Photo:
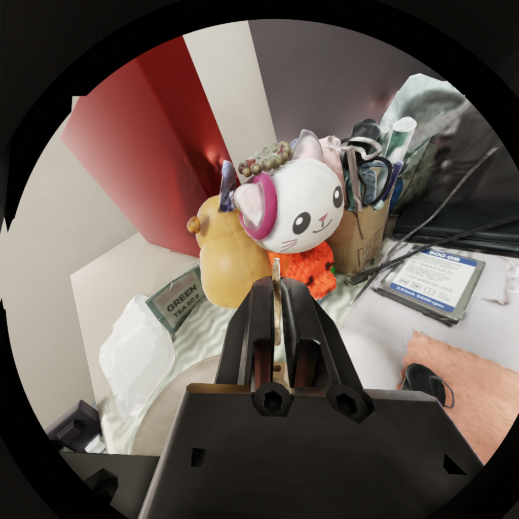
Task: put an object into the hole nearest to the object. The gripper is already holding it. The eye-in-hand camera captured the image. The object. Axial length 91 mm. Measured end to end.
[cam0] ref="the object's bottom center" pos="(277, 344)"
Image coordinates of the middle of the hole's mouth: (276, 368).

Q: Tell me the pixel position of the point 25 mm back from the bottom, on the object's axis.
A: (277, 328)
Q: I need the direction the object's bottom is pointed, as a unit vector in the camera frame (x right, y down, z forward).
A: [0.06, 0.76, 0.65]
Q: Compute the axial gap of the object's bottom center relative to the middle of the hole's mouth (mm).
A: 28.6
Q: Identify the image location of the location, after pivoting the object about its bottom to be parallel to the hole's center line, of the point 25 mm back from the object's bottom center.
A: (268, 329)
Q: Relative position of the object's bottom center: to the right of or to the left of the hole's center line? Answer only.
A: right
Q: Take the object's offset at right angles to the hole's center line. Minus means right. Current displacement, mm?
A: -8.7 mm
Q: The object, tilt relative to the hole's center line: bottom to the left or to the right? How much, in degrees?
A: 15 degrees left
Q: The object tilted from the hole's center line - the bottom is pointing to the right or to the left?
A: left
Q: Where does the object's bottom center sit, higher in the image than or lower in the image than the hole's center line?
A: higher
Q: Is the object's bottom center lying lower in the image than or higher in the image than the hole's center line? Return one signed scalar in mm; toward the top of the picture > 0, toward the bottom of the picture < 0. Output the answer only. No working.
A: 6.4
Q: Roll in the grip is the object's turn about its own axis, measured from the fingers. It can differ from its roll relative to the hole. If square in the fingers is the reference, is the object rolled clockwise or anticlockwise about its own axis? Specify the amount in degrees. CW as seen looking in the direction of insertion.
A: Hard to tell from this view: probably between 41 degrees clockwise and 6 degrees clockwise. I'd look again from closer, or from another side.
